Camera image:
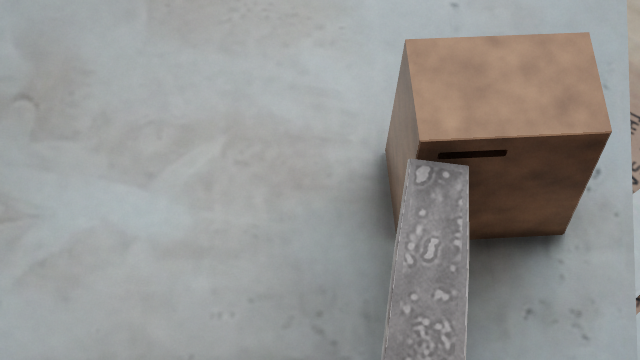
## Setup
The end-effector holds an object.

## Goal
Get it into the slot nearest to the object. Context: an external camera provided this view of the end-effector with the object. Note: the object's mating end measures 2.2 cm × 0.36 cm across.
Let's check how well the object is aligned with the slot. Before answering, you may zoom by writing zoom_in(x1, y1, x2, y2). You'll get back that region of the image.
zoom_in(270, 40, 590, 360)
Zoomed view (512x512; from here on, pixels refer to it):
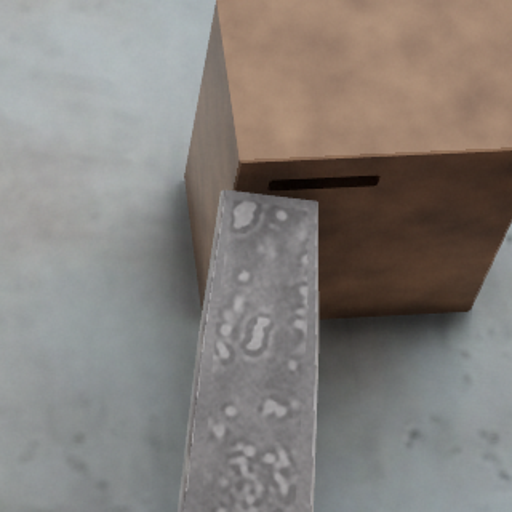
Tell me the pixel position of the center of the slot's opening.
(323, 183)
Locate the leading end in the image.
(269, 197)
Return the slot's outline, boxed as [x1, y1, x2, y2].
[267, 175, 381, 191]
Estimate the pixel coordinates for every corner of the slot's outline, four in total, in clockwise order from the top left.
(269, 180), (381, 175), (377, 186), (267, 191)
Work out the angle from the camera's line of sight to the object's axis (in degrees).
74 degrees
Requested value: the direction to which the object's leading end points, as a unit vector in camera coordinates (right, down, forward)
[0.09, -0.96, 0.25]
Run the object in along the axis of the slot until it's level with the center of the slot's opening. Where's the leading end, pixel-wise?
(267, 182)
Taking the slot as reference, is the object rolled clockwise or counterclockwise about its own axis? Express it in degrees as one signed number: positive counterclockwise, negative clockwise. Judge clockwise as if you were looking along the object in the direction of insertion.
-4
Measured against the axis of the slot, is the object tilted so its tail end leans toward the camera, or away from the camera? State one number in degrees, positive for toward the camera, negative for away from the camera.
-13
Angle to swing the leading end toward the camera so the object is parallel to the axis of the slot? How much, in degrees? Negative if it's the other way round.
-13
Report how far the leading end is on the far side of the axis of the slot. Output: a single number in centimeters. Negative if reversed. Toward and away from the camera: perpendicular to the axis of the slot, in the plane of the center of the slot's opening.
-0.4
